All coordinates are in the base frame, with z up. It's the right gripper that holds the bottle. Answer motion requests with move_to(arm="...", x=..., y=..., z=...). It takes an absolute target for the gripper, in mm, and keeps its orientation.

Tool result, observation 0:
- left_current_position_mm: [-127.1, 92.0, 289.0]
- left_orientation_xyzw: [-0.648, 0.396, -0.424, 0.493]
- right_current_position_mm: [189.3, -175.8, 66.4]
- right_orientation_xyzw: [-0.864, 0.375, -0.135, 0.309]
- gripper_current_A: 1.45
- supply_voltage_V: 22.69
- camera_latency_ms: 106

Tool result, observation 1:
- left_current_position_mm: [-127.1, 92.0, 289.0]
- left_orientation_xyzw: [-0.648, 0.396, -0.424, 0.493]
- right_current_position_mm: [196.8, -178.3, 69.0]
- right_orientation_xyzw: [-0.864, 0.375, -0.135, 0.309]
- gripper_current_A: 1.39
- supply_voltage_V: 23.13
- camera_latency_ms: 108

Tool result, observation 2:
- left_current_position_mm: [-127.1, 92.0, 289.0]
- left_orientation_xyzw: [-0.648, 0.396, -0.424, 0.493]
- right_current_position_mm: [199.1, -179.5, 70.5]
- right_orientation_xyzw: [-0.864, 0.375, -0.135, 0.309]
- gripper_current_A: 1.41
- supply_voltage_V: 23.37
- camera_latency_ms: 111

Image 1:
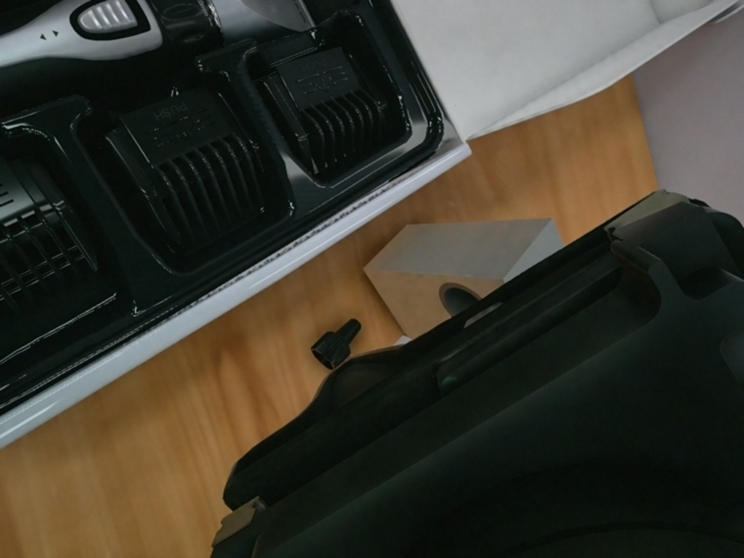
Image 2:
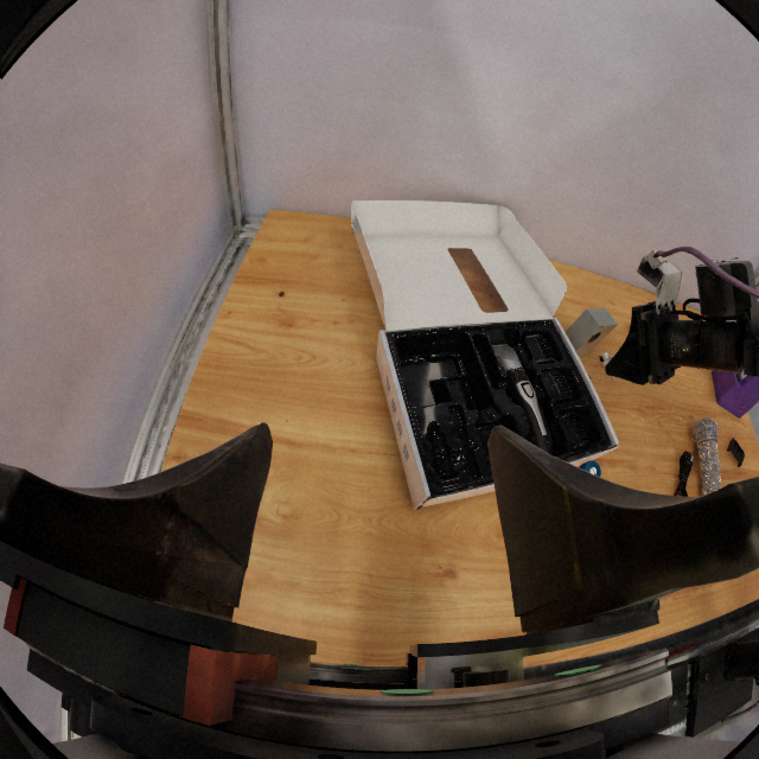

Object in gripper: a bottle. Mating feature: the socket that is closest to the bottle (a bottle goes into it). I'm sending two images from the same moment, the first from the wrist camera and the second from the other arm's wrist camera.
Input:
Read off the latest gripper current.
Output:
1.41 A
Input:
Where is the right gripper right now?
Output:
[199.1, -179.5, 70.5]
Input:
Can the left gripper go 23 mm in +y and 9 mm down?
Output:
move_to(arm="left", x=-127.1, y=115.0, z=280.0)
